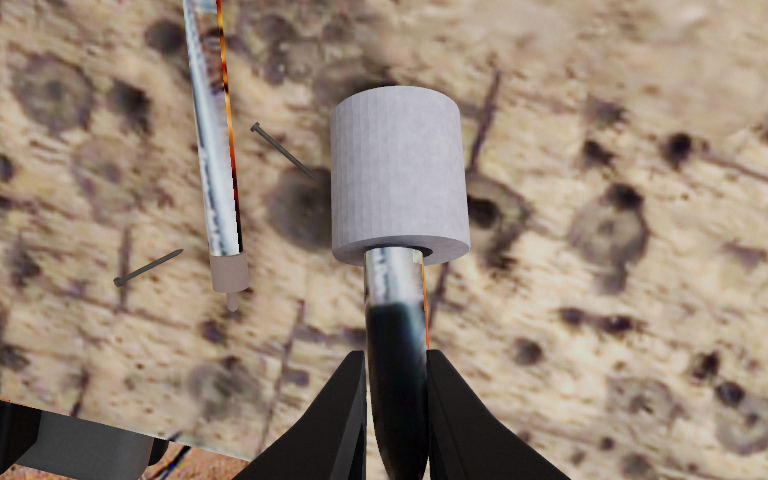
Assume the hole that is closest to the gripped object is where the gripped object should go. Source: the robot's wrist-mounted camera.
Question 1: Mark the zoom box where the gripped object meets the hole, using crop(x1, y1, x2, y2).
crop(210, 170, 490, 450)
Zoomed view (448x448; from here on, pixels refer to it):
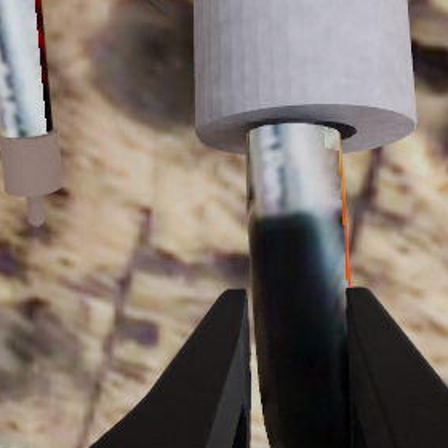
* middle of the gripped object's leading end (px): [293, 133]
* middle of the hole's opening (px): [306, 133]
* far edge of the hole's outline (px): [306, 145]
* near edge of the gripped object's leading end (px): [292, 121]
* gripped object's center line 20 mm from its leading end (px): [298, 276]
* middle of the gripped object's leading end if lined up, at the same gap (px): [306, 140]
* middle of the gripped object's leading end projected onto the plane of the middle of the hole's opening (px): [292, 126]

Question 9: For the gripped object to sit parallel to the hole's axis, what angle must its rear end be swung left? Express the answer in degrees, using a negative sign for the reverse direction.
0

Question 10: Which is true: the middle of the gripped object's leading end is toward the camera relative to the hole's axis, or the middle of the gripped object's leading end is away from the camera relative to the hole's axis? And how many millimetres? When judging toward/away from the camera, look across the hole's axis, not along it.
4.9 mm toward
